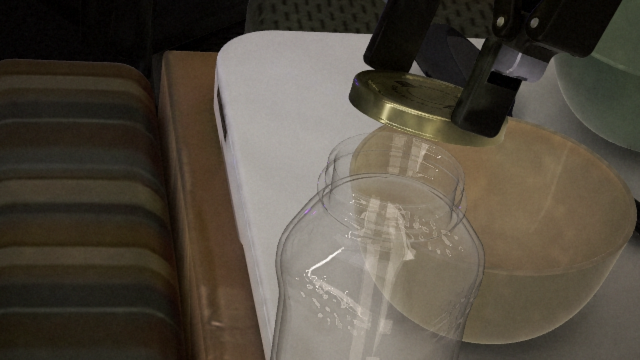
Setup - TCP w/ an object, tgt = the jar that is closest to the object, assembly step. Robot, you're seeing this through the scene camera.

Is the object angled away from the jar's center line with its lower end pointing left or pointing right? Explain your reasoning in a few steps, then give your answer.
Lower end at (425, 118)
10 mm back along its center line: (432, 95)
If it were straight, that would be at (429, 97)
The difference has a component of 2.3 px right
At about 2.42 px/mm, that's 2.3 / 2.42 = 1.0 mm
Its back end leans asin(1.0 / 10) = 6° that way, so its lower end points left
Answer: left

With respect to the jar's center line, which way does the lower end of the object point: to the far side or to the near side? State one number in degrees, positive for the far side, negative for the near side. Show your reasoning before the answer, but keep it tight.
If it were straight, the object would be seen about 60° from end-on
It's seen about 76° from end-on
Its back end leans 76 - 60 = 16° to the far side, so its lower end points to the near side
Answer: -16

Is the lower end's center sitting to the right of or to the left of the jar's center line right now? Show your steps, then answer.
Lower end at (425, 118), jar at (397, 167)
Gap along the axis ≈ 15.5 mm
Pushed straight on, it lands at (419, 149)
Its miss has a component of 19.0 px right
Scale that way ≈ 2.4 px/mm
Offset = 19.0 / 2.4 = 7.9 mm
Answer: right

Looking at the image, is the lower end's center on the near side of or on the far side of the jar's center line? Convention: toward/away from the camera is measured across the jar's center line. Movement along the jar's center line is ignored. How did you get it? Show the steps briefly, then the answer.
Lower end at (425, 118), jar at (397, 167)
Gap along the axis ≈ 15.5 mm
Pushed straight on, it lands at (419, 149)
Its miss has a component of 22.1 px to the far side
Scale that way ≈ 1.26 px/mm
Offset = 22.1 / 1.26 = 17.5 mm
Answer: far side
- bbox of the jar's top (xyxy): [328, 130, 465, 207]
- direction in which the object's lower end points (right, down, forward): [-0.25, 0.92, 0.29]
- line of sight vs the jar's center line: 58°
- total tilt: 17°
